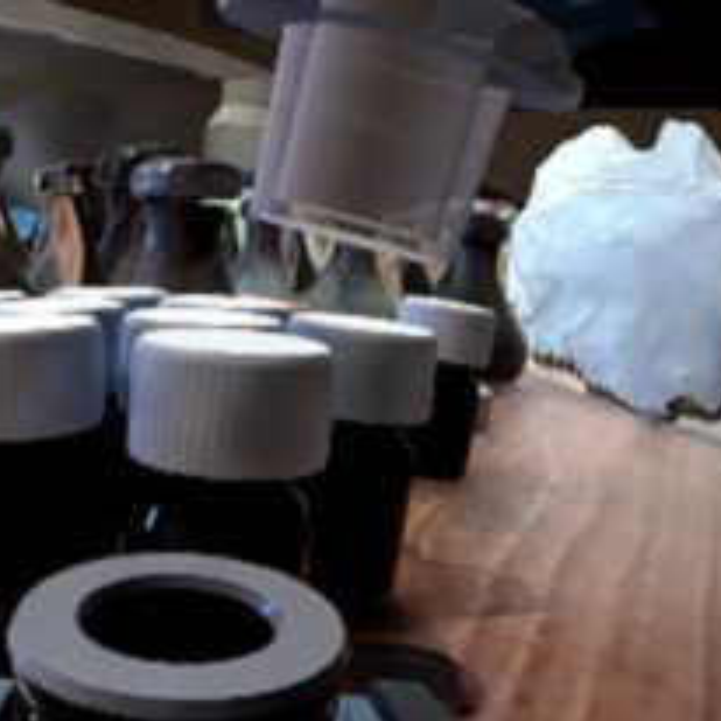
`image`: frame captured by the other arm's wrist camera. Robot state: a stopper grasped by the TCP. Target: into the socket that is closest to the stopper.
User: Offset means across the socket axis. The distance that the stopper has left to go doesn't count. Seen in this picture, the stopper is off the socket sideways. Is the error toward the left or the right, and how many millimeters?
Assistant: Toward the right, 7.2 mm
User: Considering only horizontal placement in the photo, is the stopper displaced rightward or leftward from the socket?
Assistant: It's displaced rightward.
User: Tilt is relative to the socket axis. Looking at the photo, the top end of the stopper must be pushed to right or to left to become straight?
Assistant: left
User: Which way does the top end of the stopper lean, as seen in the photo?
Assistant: Right
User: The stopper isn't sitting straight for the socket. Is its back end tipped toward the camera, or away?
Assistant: Toward
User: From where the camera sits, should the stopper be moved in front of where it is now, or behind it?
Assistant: in front
